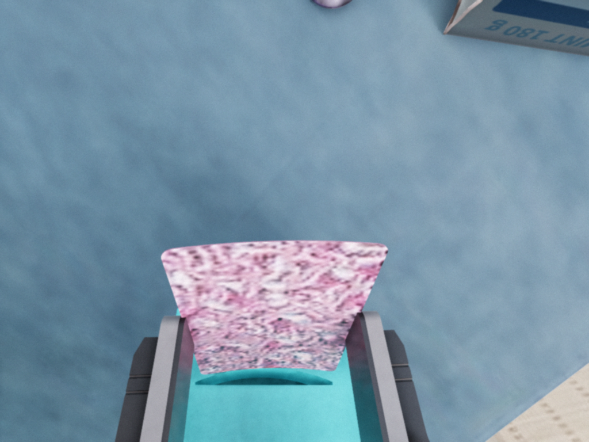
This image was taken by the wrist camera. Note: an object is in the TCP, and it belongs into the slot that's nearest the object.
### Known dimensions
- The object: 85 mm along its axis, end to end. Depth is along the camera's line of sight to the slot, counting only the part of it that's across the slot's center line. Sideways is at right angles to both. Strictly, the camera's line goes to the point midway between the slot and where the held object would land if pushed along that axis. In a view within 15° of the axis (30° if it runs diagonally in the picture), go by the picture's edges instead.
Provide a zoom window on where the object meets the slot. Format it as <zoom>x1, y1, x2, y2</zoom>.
<zoom>170, 180, 420, 430</zoom>
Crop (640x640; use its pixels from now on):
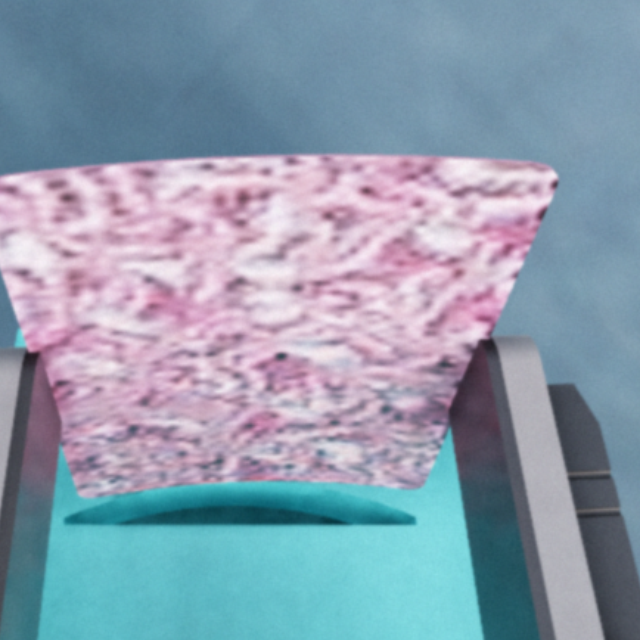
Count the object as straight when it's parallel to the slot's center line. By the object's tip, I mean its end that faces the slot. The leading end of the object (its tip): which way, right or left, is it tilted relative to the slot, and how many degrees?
Right, 6°
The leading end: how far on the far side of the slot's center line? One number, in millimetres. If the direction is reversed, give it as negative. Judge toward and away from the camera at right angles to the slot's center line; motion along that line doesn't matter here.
0
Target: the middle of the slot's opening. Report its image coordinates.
(246, 502)
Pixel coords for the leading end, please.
(253, 487)
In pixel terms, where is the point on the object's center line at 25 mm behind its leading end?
(258, 425)
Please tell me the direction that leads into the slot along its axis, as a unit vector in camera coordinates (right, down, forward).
[-0.19, 0.64, 0.74]
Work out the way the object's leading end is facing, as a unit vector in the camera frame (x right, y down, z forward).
[-0.08, 0.67, 0.74]
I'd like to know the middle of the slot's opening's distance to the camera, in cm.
16.8 cm
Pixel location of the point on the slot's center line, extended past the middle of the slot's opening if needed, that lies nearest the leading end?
(253, 484)
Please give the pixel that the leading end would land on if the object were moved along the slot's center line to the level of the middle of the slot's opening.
(246, 505)
